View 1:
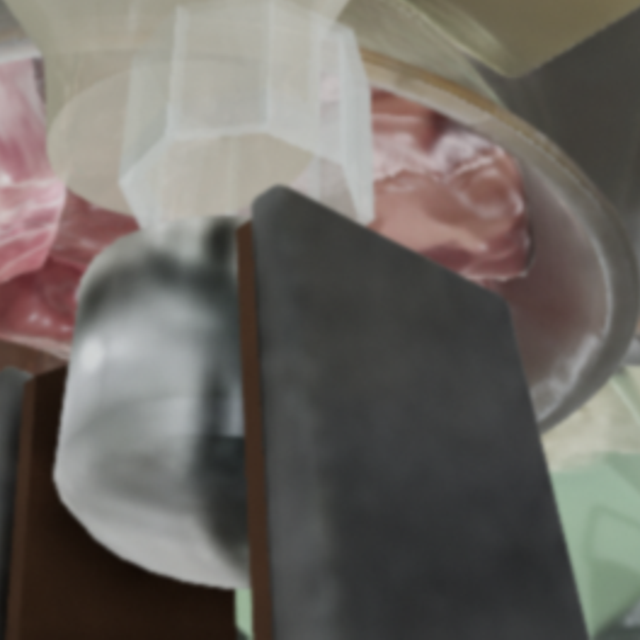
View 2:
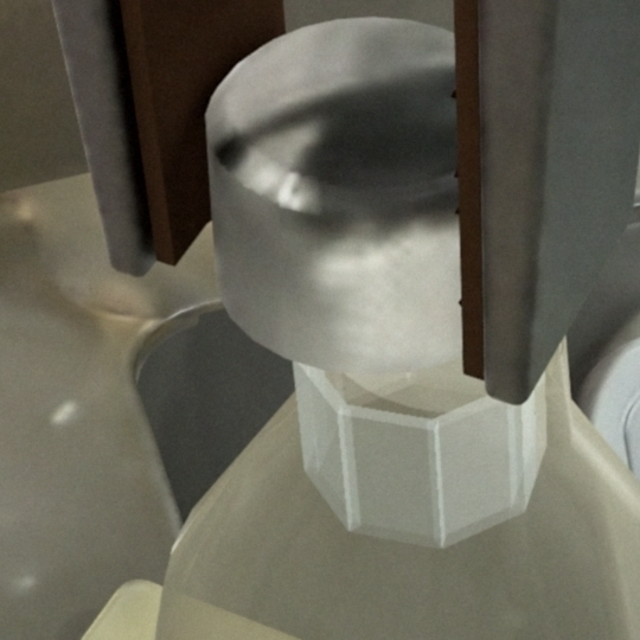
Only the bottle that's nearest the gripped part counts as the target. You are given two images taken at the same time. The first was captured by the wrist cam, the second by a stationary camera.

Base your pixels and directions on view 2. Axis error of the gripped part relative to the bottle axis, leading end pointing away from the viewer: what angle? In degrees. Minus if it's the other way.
-1
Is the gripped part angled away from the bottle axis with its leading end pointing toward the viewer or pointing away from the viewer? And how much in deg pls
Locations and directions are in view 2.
1° toward
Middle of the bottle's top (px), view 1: [246, 201]
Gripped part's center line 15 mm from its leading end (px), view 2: [369, 142]
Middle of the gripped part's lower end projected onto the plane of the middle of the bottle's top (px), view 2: [376, 344]
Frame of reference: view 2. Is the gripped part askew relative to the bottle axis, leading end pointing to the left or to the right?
Left
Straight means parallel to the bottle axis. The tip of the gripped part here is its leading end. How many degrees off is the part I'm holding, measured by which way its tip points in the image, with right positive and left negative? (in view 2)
-2°
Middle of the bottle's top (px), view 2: [418, 340]
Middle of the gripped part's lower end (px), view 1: [236, 315]
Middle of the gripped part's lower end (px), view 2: [371, 266]
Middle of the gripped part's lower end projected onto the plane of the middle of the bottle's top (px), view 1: [239, 226]
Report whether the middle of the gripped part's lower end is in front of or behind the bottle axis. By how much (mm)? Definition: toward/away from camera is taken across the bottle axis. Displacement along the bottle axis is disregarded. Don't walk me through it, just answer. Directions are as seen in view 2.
0 mm
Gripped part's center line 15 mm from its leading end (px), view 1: [229, 462]
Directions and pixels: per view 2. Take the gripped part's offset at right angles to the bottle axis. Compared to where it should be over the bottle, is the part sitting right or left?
left
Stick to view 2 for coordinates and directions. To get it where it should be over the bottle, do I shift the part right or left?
right
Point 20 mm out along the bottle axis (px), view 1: [238, 388]
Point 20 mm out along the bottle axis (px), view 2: [410, 181]
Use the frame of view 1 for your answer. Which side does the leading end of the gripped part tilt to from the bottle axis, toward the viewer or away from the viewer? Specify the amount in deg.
2° away
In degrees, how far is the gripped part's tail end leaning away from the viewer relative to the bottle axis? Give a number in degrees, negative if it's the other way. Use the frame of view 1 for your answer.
-2
